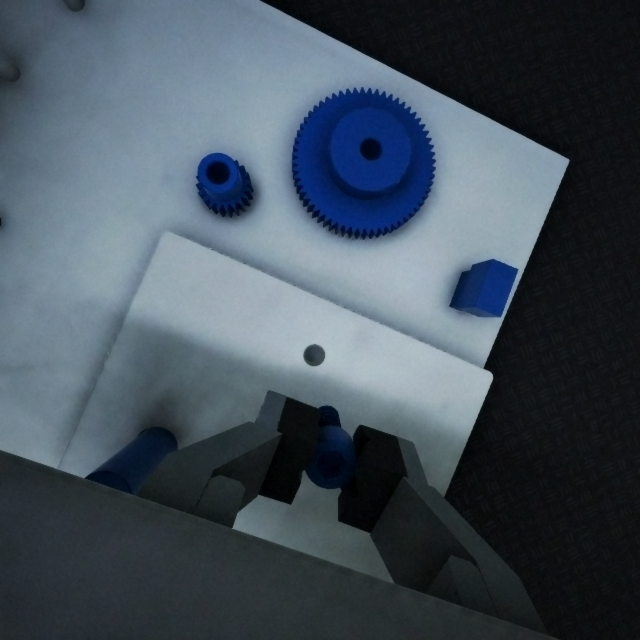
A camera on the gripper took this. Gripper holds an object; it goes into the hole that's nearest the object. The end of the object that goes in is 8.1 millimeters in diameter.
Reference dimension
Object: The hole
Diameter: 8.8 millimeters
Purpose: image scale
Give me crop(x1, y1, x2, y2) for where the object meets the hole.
crop(200, 290, 390, 480)
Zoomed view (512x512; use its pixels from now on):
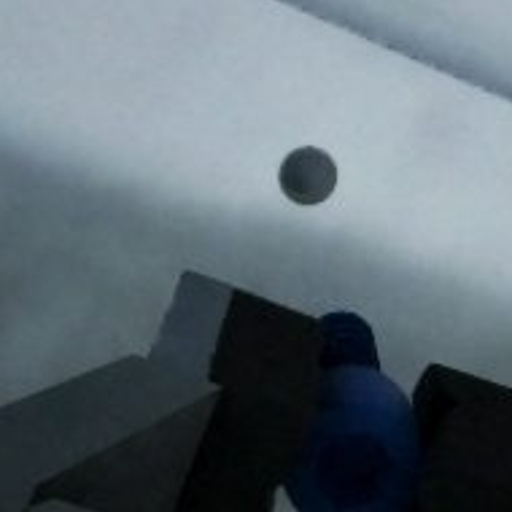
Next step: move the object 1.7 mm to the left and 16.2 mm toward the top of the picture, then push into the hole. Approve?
No. Swing the object's back end 4° to the right and 6° toward the top of the picture, pivoting on its leading end. Then make that move, and push it straight in.
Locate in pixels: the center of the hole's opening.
(308, 176)
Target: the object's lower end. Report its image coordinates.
(340, 342)
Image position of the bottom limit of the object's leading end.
(339, 375)
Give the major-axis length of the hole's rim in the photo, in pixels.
58 px
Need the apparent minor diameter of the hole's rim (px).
57 px
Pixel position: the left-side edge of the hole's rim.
(279, 176)
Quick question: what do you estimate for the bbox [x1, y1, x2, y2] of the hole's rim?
[279, 147, 336, 204]
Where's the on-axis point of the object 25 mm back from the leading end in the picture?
(351, 454)
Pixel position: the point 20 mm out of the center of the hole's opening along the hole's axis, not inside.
(318, 194)
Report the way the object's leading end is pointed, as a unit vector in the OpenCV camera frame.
[-0.02, -0.11, 0.99]
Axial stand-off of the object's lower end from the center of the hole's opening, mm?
Can't tell exactly from nearly end-on: probably 22 to 36 mm. A look from the side would help.
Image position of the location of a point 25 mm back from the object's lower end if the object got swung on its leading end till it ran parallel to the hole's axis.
(368, 427)
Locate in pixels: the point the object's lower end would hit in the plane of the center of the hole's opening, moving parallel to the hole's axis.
(319, 280)
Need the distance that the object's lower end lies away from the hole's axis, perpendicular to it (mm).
16.3 mm
